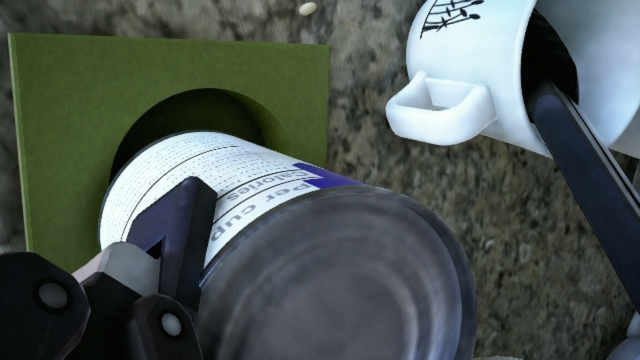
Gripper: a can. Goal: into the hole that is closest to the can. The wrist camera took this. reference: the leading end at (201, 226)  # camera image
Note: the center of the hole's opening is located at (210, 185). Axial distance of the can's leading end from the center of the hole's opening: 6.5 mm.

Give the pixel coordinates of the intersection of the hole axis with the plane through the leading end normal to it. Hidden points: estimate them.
(215, 188)
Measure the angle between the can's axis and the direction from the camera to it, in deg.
22°
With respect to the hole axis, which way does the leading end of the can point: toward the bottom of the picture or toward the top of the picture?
Down
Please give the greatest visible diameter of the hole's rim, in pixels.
194 px
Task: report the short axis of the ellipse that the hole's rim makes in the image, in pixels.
180 px
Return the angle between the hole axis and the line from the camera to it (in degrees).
23°
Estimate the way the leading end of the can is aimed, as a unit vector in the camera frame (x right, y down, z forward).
[-0.45, -0.18, 0.87]
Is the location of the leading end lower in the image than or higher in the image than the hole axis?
Lower
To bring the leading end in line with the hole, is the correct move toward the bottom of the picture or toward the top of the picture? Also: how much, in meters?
Up, 0.0139 m
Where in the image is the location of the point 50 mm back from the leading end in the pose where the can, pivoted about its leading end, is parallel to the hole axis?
(251, 271)
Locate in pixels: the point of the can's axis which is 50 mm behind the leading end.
(244, 267)
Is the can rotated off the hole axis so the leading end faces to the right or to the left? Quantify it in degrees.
Right, 2°
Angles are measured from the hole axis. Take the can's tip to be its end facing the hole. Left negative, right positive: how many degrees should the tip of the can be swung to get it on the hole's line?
-2°
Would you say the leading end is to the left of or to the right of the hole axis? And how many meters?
Left, 0.0065 m
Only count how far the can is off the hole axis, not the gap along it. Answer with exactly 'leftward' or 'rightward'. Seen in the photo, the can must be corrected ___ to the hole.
rightward
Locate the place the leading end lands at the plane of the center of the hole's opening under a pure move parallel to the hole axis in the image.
(196, 221)
